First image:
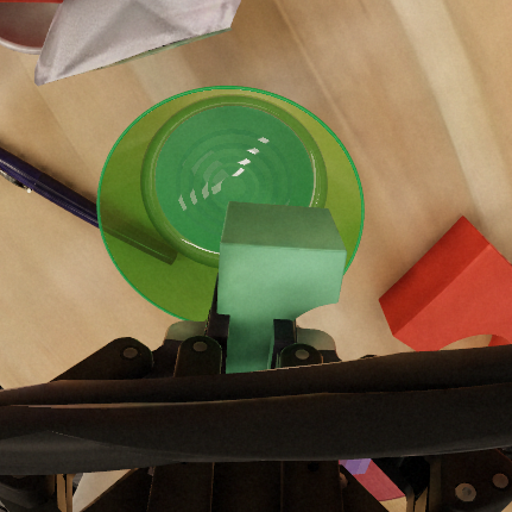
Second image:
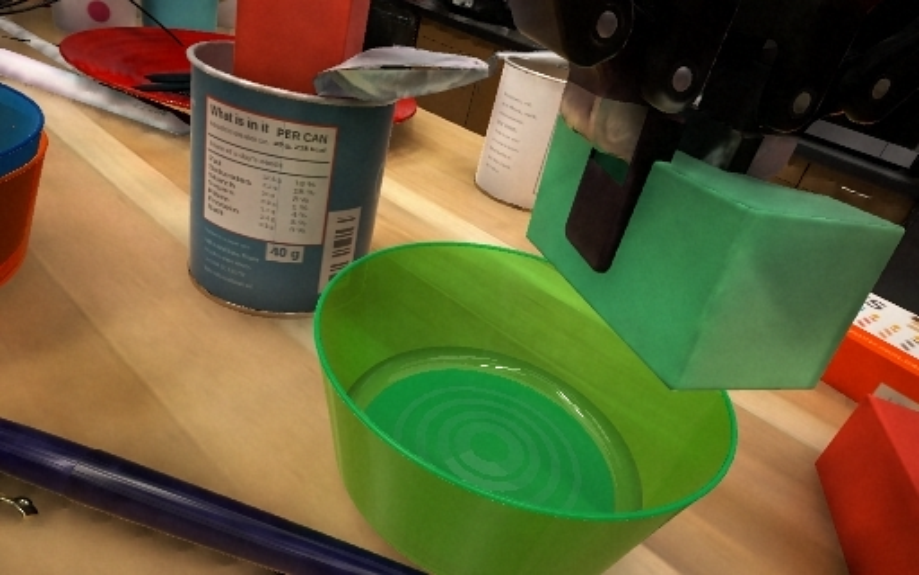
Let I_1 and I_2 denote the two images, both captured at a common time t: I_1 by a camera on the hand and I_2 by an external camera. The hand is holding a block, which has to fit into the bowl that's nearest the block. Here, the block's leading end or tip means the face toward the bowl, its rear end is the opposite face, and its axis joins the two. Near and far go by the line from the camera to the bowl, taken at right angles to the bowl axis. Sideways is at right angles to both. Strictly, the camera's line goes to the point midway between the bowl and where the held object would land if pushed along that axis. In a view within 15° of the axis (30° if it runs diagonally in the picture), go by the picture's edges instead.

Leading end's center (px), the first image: (270, 290)
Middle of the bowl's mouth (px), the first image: (228, 224)
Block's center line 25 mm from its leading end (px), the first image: (271, 327)
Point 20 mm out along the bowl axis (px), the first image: (225, 247)
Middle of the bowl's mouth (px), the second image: (527, 340)
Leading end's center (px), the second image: (645, 301)
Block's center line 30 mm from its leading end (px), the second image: (688, 188)
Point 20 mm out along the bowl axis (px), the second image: (548, 280)
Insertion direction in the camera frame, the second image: [-0.23, 0.85, 0.48]
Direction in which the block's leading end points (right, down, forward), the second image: [-0.20, 0.88, 0.43]
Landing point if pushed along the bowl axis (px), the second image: (610, 377)
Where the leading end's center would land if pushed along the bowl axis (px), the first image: (268, 258)
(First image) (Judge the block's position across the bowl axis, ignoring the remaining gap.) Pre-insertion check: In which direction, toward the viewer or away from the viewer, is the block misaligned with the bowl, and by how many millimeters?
Away from the viewer, 16.7 mm
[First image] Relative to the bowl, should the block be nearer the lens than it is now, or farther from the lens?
Nearer
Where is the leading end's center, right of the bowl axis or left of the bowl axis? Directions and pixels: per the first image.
Right
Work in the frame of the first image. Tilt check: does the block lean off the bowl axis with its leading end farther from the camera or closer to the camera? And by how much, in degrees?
Farther, 4°
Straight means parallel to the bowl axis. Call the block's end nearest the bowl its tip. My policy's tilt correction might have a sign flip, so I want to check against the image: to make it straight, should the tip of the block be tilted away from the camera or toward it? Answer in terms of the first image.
The tip should be tilted toward the camera.
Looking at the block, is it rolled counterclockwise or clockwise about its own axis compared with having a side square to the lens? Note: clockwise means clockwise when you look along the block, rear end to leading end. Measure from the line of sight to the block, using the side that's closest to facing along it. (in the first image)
Clockwise
